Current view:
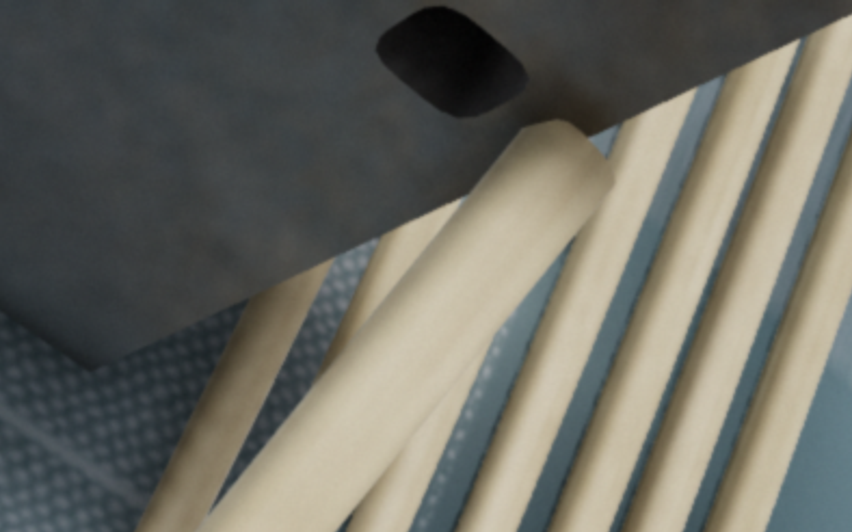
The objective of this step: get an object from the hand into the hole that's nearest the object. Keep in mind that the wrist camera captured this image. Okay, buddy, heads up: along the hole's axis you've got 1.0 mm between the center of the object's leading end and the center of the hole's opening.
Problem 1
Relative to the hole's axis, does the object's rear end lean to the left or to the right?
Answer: Left

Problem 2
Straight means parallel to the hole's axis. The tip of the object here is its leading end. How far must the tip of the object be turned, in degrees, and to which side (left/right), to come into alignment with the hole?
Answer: 14 degrees, left

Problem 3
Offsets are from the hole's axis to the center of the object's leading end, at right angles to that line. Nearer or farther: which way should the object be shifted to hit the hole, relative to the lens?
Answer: Nearer

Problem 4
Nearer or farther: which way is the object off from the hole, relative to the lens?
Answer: Farther

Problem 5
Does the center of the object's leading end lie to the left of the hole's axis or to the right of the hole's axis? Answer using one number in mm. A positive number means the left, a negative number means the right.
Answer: -9

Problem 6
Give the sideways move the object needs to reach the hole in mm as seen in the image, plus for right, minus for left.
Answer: -9 mm

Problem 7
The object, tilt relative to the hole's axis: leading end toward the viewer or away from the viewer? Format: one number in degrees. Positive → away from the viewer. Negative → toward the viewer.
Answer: -12

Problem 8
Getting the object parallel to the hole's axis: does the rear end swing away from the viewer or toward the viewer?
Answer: Toward

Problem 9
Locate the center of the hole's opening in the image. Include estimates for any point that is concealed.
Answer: (451, 64)

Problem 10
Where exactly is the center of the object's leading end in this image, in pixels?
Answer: (573, 150)

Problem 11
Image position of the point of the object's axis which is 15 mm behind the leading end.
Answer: (416, 344)

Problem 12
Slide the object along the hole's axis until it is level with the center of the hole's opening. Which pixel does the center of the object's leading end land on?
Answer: (578, 137)

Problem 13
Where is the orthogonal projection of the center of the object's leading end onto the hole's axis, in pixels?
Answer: (445, 77)
